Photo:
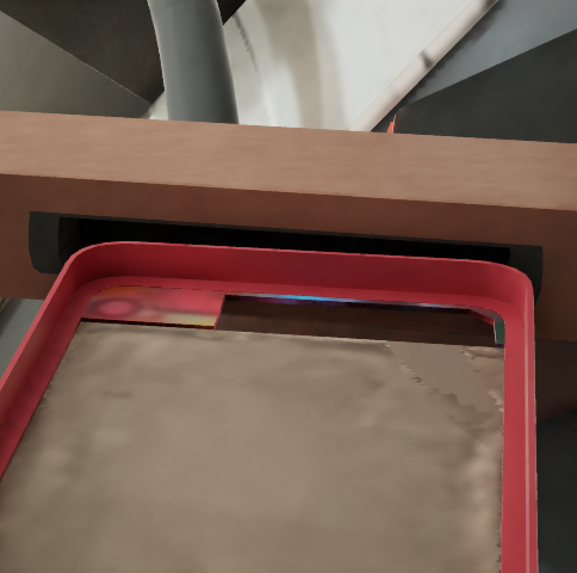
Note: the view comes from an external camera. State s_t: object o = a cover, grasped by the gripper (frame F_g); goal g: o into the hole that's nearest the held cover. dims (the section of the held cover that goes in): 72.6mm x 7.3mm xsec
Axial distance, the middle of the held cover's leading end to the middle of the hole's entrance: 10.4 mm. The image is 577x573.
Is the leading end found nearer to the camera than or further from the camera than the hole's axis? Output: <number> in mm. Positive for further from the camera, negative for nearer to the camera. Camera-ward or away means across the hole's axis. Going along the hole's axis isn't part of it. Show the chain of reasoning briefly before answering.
Leading end at [300, 270], hole at [278, 259]
Gap along the axis ≈ 10.4 mm
Pushed straight in, it lands at [308, 246]
Its miss has a component of 22.0 px nearer to the camera
Scale that way ≈ 5.59 px/mm
Offset = 22.0 / 5.59 = 3.9 mm
=> -3.9

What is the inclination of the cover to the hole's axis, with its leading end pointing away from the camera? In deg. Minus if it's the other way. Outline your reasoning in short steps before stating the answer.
If it were straight, the cover would be seen about 23° from end-on
It's seen about 24° from end-on
Its tail end leans 24 - 23 = 1° further from the camera, so its leading end points nearer to the camera
=> -1

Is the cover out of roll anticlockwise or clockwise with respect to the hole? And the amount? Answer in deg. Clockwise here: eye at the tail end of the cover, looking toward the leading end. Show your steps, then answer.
Across its leading end, its midline runs from [106, 259] to [502, 281]
Matched to the hole, that would run from [106, 257] to [502, 283]
So it's rolled about 1° anticlockwise
=> 1° anticlockwise

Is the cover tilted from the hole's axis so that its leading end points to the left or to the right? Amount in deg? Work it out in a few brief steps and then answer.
Leading end at [300, 270]
50 mm back along its center line: [262, 414]
If it were straight, that would be at [255, 410]
The difference has a component of 7.6 px to the right
At about 7.39 px/mm, that's 7.6 / 7.39 = 1.0 mm
Its tail end leans asin(1.0 / 50) = 1° that way, so its leading end points to the left
=> 1° left

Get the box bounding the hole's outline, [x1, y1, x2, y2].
[57, 216, 511, 304]

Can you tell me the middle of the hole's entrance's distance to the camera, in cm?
31.3 cm

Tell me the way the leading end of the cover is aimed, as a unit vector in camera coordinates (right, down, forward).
[0.19, -0.40, 0.90]

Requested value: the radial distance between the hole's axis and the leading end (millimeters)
5.6
